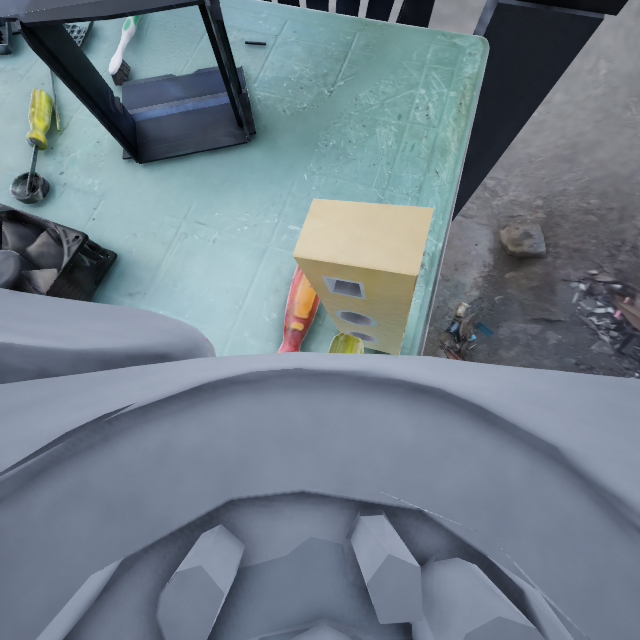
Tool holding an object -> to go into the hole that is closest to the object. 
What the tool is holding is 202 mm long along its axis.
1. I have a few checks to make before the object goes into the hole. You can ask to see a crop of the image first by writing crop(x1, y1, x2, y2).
crop(320, 270, 420, 370)
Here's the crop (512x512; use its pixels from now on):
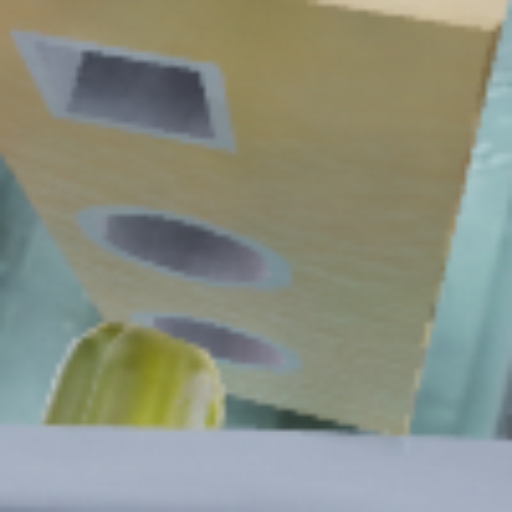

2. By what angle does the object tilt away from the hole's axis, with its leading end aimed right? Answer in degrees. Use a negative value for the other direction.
1

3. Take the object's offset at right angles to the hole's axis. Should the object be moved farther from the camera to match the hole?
Yes

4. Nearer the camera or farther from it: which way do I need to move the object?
Farther from it.
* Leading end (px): (154, 344)
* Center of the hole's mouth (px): (182, 249)
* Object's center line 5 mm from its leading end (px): (142, 386)
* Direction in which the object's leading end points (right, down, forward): [0.31, -0.91, 0.28]
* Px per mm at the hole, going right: 8.3
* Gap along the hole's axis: 14 mm
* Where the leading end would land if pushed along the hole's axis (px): (188, 226)
